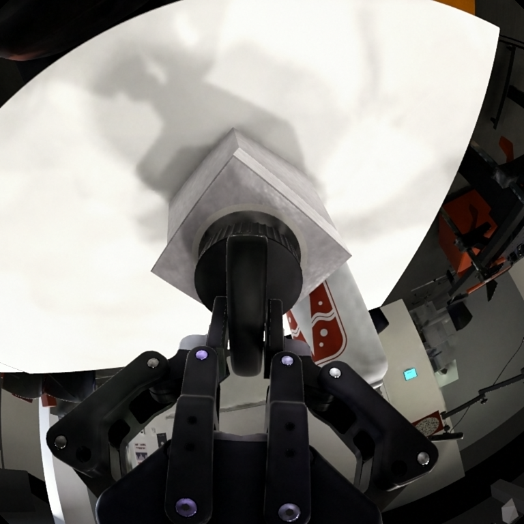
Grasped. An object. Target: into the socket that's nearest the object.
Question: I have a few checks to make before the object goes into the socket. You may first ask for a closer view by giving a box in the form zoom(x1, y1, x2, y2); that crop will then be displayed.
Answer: zoom(130, 150, 380, 400)
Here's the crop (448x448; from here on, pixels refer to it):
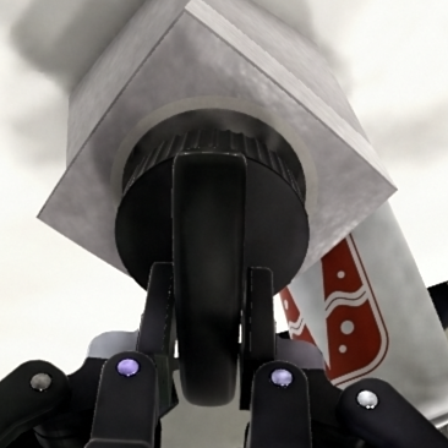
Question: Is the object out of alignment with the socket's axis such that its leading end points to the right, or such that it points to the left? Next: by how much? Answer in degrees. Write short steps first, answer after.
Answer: Leading end at [213, 210]
50 mm back along its center line: [209, 295]
If it were straight, that would be at [206, 301]
The difference has a component of 2.6 px to the right
At about 3.36 px/mm, that's 2.6 / 3.36 = 0.8 mm
Its tail end leans asin(0.8 / 50) = 1° that way, so its leading end points to the left
Answer: 1° left
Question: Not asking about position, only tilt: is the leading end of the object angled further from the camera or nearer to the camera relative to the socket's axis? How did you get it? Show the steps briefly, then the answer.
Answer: If it were straight, the object would be seen about 33° from end-on
It's seen about 30° from end-on
Its tail end leans 33 - 30 = 3° nearer to the camera, so its leading end points further from the camera
Answer: further
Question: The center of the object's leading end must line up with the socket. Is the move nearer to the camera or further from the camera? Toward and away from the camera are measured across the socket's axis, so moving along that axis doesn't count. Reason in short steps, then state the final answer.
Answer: Leading end at [213, 210], socket at [213, 196]
Gap along the axis ≈ 2.5 mm
Pushed straight in, it lands at [213, 207]
Its miss has a component of 10.8 px further from the camera
Scale that way ≈ 2.17 px/mm
Offset = 10.8 / 2.17 = 5.0 mm
Answer: nearer
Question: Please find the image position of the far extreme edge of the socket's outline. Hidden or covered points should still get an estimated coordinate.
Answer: [207, 267]
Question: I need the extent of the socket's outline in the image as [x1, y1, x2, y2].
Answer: [121, 108, 305, 267]
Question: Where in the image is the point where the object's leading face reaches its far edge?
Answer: [207, 278]
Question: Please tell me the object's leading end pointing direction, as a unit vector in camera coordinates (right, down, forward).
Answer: [-0.02, -0.48, 0.88]
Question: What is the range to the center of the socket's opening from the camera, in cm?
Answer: 17.4 cm
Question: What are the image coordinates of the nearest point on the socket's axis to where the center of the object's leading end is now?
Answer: [213, 199]
